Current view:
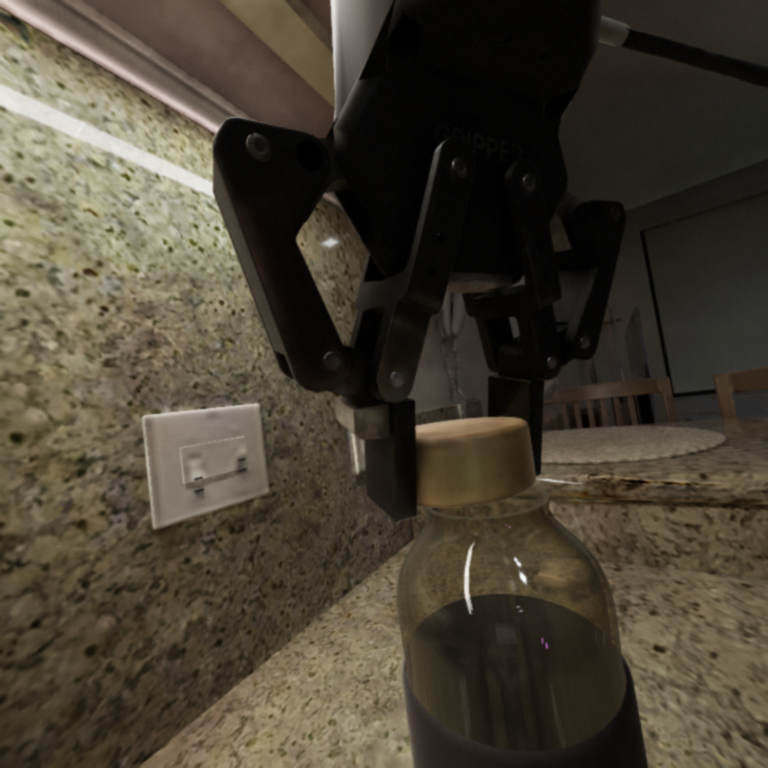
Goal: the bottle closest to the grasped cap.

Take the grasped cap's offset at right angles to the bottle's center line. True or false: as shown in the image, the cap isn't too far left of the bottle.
False

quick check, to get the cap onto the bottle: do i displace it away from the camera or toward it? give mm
toward the camera, 5 mm

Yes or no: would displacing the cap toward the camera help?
Yes
